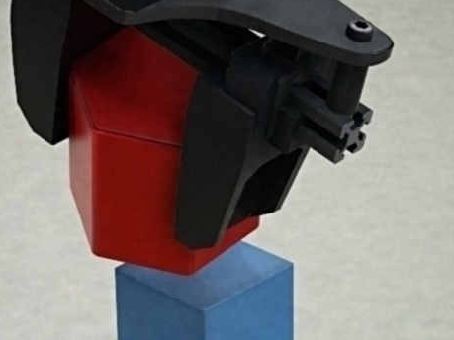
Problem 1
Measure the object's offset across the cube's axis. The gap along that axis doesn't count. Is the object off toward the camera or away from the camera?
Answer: toward the camera
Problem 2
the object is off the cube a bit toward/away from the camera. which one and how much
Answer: toward, 2.2 mm
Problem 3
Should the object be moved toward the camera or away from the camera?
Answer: away from the camera
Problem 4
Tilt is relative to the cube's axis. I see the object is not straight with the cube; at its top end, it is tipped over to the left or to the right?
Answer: It is tipped to the right.
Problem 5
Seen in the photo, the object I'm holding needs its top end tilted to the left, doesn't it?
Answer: Yes
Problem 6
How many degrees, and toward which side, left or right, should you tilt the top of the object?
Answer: 2.3 degrees, left
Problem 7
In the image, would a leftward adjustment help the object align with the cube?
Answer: No
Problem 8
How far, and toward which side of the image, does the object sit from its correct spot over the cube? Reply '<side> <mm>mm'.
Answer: left 8.9mm
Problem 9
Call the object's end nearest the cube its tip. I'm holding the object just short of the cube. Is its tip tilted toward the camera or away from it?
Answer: Away from the camera.
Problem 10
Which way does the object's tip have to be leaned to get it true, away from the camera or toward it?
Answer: Toward
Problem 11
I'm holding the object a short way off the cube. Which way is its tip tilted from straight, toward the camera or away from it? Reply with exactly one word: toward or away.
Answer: away
